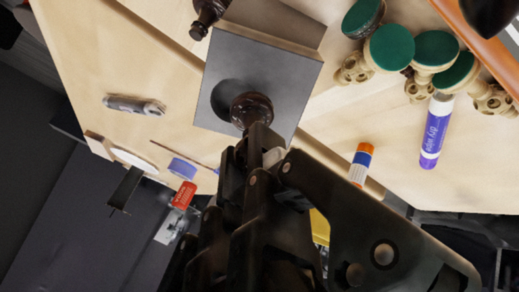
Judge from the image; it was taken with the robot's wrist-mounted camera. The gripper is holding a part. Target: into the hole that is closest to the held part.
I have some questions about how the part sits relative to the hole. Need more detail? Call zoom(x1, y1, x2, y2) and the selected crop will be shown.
zoom(160, 30, 330, 200)
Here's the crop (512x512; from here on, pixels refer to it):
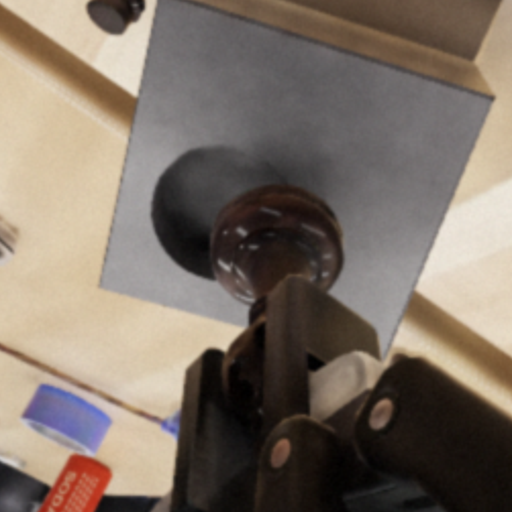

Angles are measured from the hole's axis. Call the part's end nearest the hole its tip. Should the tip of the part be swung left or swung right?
It should be swung right.

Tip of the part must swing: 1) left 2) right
2

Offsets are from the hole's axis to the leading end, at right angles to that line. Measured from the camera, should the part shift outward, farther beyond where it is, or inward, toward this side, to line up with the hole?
Outward

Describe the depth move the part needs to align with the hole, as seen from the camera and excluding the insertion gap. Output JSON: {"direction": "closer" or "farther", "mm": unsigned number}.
{"direction": "farther", "mm": 3}

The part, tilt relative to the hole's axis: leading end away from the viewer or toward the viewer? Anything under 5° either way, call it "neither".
Toward

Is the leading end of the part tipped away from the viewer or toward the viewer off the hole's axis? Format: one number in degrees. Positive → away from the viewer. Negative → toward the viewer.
-9

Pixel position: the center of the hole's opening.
[223, 216]

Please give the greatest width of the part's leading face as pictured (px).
132 px

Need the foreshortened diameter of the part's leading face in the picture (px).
110 px

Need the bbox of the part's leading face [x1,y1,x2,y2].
[210, 181, 342, 292]

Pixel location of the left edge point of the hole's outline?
[149, 201]

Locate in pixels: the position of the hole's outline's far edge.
[211, 281]

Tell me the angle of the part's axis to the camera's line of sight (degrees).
34°

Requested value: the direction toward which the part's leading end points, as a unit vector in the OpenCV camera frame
[-0.04, -0.65, 0.76]

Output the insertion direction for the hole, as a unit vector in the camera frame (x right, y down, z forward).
[0.03, -0.51, 0.86]

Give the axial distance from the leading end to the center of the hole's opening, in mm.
13 mm

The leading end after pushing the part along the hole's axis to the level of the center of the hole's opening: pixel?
[279, 216]

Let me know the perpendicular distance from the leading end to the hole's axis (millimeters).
13 mm
